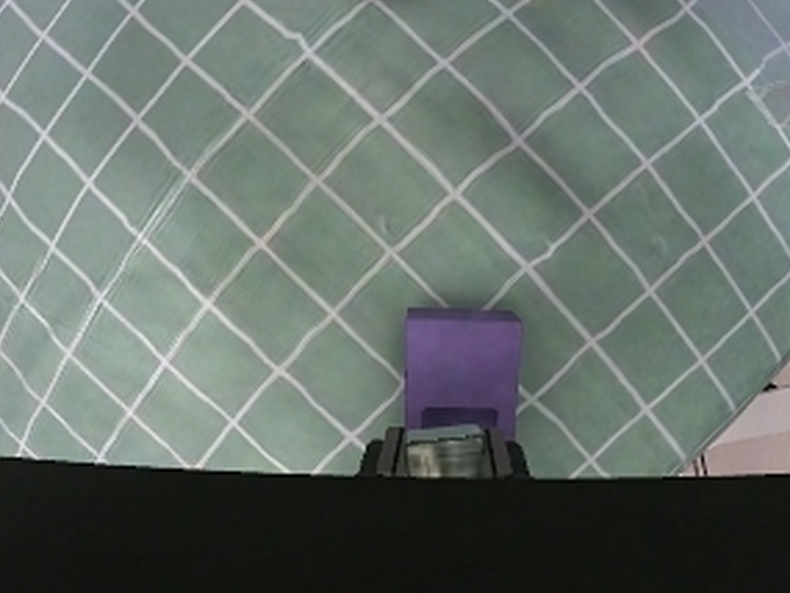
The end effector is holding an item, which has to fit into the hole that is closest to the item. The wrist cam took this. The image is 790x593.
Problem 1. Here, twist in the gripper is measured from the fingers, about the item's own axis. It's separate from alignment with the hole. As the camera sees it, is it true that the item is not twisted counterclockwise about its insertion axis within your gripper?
No
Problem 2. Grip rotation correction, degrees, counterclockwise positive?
-6.3°
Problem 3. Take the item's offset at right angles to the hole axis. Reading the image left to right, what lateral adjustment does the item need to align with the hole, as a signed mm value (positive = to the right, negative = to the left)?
+6.9 mm
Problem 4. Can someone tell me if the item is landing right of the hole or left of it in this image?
It's landing left of it.
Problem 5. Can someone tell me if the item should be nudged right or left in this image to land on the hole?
It should be nudged right.
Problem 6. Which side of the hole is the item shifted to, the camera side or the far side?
The far side, 2.5 mm.
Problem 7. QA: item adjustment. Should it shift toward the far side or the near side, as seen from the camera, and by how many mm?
Near side, 2.5 mm
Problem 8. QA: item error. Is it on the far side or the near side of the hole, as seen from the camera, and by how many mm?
Far side, 2.5 mm
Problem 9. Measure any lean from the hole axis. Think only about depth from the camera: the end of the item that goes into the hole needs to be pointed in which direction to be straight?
Toward the camera
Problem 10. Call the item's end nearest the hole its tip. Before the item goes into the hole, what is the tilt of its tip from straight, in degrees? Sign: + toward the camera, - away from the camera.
-6.8°
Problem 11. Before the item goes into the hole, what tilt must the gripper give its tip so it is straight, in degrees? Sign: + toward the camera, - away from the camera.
+6.8°
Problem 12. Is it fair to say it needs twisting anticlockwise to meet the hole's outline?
No
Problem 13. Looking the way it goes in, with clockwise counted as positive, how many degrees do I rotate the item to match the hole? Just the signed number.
+6.9
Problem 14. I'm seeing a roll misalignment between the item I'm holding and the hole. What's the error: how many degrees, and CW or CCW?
6.9° CCW
